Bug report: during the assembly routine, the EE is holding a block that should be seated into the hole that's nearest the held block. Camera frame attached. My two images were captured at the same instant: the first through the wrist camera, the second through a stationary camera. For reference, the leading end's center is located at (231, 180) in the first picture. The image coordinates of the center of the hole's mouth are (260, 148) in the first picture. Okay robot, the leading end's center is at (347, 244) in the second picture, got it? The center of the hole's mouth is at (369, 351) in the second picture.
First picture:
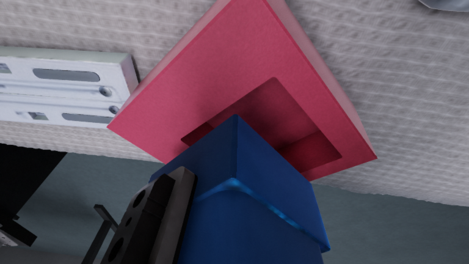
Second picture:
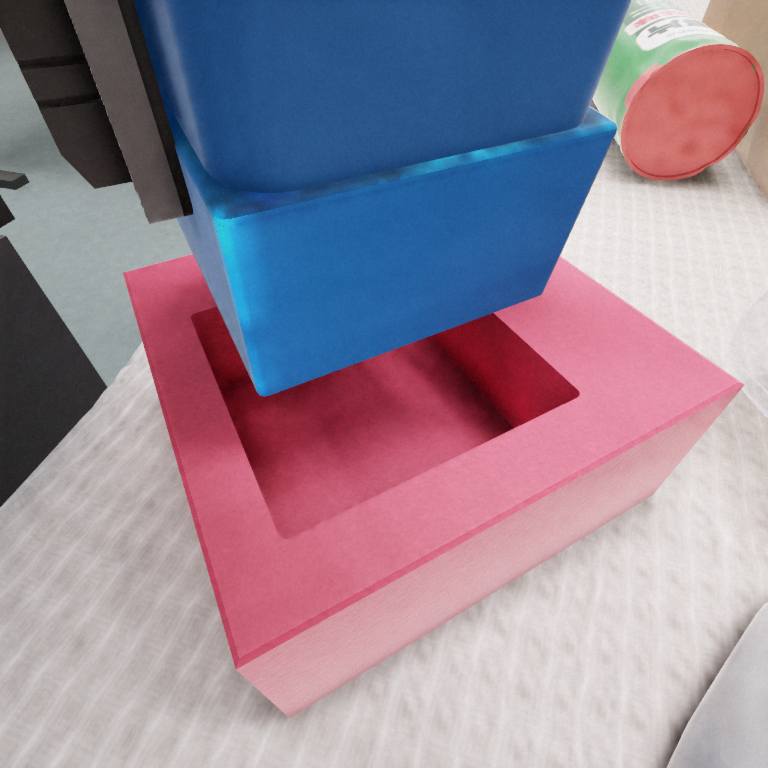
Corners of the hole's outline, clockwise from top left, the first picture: (179, 139), (274, 75), (343, 157), (251, 191)
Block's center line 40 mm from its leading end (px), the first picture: (227, 256)
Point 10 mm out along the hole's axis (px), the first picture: (259, 161)
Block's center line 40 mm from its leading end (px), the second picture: (349, 37)
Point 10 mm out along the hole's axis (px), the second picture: (367, 318)
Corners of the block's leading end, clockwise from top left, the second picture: (167, 199), (400, 150), (545, 293), (260, 399)
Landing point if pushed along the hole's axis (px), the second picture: (352, 306)
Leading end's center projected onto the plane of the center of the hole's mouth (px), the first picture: (234, 155)
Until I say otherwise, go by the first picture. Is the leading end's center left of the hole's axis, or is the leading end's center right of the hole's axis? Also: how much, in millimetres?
Left, 14.8 mm
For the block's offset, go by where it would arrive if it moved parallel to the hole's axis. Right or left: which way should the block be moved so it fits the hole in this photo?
right
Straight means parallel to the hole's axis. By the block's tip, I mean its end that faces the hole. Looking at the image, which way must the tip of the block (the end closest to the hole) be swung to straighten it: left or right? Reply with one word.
right
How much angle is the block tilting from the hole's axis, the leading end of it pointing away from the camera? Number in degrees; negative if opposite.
+6
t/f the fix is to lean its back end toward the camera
false
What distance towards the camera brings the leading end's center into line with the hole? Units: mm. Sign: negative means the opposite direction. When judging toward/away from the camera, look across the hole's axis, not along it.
+8.7
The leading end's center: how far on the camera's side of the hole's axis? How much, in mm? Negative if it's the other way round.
-8.7
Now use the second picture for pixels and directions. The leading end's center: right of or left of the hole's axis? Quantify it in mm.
Left, 3.4 mm
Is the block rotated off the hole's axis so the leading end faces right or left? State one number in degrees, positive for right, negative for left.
-4
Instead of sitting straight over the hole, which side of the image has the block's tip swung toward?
Left
